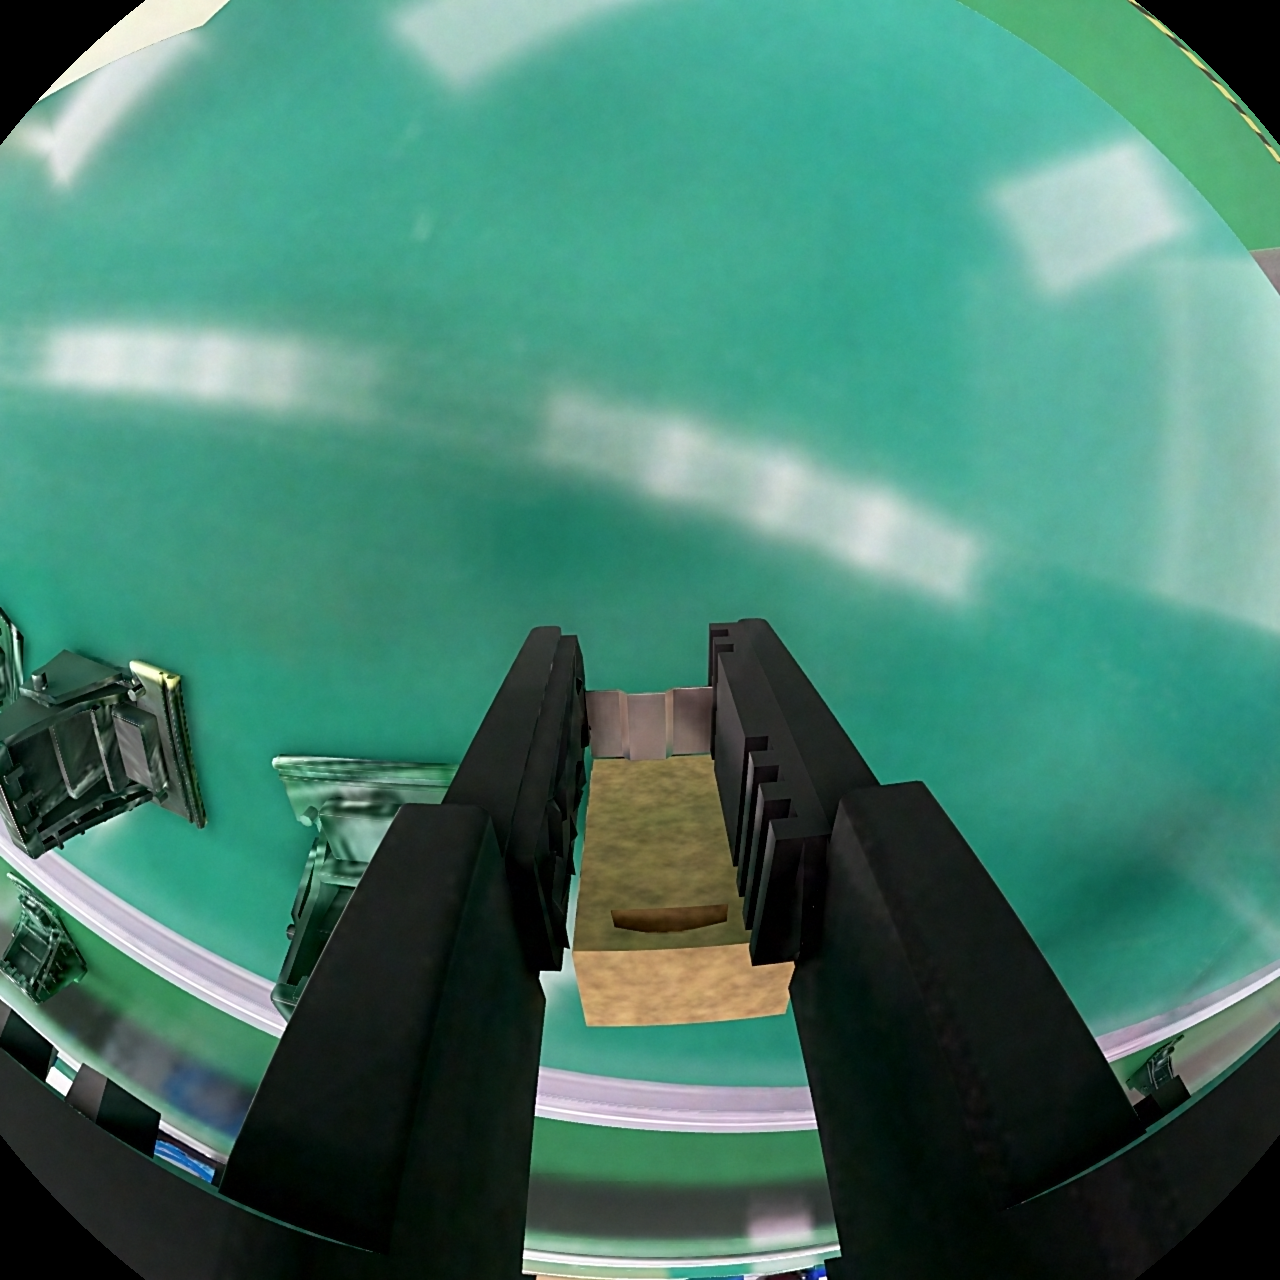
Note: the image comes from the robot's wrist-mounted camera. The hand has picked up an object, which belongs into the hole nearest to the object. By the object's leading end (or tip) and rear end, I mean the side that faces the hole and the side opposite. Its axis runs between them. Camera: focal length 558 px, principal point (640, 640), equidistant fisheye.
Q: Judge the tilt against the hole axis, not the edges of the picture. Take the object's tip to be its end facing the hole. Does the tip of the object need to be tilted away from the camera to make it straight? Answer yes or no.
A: no
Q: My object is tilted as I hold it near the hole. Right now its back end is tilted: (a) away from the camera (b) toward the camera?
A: b
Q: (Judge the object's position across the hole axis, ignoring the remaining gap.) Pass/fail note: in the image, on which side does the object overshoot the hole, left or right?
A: Left
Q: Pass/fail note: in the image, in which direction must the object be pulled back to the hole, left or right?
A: Right
